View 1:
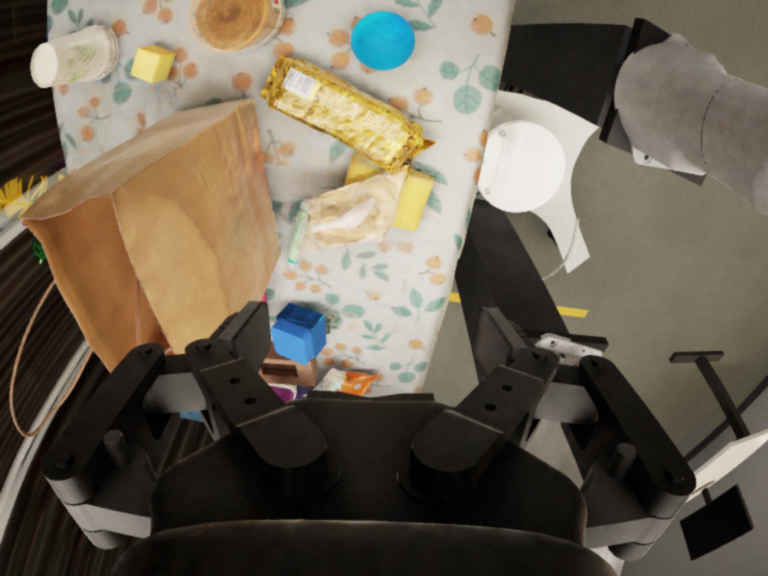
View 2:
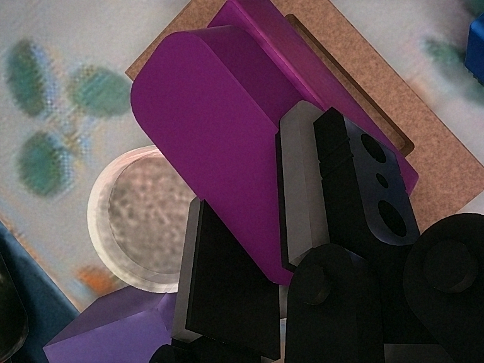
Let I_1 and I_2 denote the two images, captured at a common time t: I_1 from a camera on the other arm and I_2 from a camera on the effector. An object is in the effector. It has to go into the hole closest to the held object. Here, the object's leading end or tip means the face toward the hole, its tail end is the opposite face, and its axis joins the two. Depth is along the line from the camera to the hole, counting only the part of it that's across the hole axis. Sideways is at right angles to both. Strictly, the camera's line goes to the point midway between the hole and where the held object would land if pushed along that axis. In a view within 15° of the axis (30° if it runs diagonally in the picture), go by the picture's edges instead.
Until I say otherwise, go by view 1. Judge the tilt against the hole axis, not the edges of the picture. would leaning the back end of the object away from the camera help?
no

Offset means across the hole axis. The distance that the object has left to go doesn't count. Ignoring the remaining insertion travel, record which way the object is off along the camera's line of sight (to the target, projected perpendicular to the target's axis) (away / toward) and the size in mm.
Away, 5.9 mm

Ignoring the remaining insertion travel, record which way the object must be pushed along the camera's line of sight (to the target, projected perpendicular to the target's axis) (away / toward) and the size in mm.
Toward, 5.9 mm
